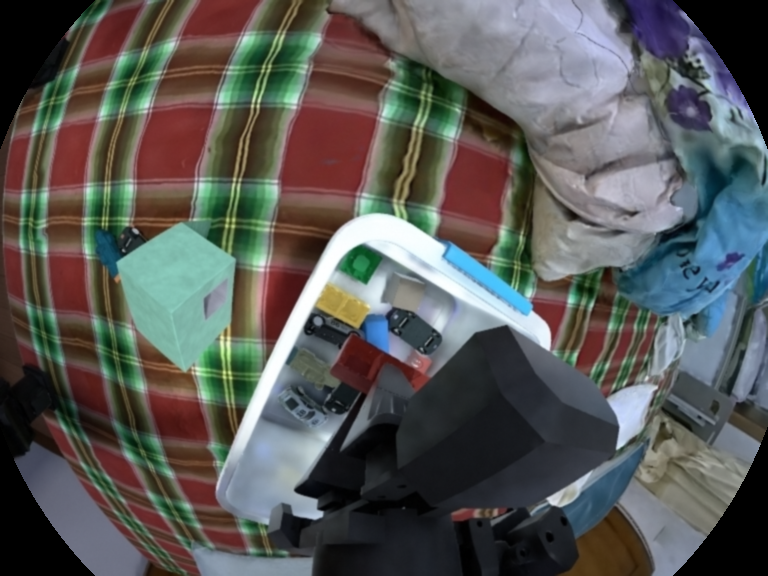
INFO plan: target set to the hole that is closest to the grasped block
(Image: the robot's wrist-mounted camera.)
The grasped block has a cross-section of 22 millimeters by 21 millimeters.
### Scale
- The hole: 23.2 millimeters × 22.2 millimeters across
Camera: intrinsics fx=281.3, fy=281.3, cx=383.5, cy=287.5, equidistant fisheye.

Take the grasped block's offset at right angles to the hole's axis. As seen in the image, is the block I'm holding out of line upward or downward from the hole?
upward
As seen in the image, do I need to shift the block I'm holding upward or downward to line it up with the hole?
downward
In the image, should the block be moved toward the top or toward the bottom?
Bottom
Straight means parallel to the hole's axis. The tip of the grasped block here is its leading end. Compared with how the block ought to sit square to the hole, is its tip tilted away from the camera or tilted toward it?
Toward it
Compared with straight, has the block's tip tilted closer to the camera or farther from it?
Closer to the camera.
